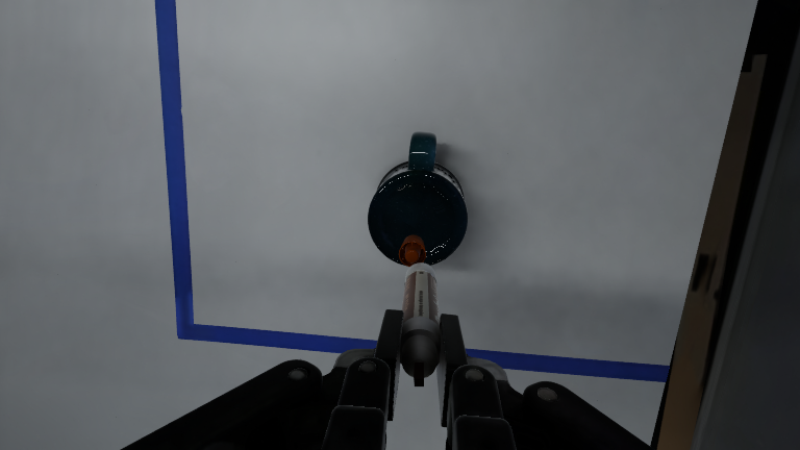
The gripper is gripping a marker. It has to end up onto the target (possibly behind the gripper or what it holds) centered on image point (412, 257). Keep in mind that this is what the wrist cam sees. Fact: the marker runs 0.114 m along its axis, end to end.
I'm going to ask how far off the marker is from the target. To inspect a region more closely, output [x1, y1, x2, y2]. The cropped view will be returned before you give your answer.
[360, 220, 470, 330]
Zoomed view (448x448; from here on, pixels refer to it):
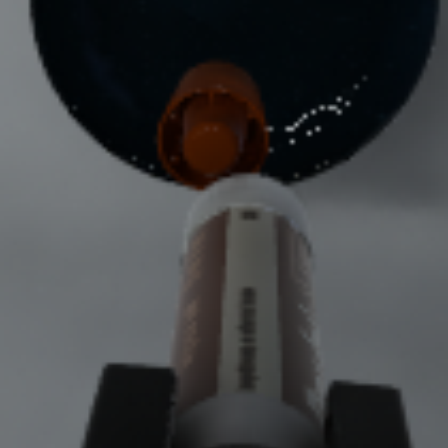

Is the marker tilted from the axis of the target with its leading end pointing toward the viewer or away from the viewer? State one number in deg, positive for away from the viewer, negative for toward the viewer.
4

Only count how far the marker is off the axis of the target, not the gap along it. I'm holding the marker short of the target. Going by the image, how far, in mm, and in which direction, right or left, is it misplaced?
6 mm, right

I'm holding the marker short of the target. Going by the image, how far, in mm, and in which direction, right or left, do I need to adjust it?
6 mm, left

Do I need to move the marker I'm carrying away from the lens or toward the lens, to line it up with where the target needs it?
I need to move it toward the lens.

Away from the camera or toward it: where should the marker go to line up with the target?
Toward it

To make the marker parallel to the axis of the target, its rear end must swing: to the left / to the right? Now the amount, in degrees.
0°
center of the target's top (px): (211, 151)
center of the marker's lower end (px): (247, 232)
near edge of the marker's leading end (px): (251, 173)
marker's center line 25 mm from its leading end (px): (246, 288)
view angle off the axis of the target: 18°
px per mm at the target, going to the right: 6.3
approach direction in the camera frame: [0.06, -0.23, 0.97]
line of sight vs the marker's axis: 17°
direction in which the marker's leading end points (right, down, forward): [0.06, -0.16, 0.99]
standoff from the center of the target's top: 23 mm
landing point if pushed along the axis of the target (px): (249, 180)
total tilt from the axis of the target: 4°
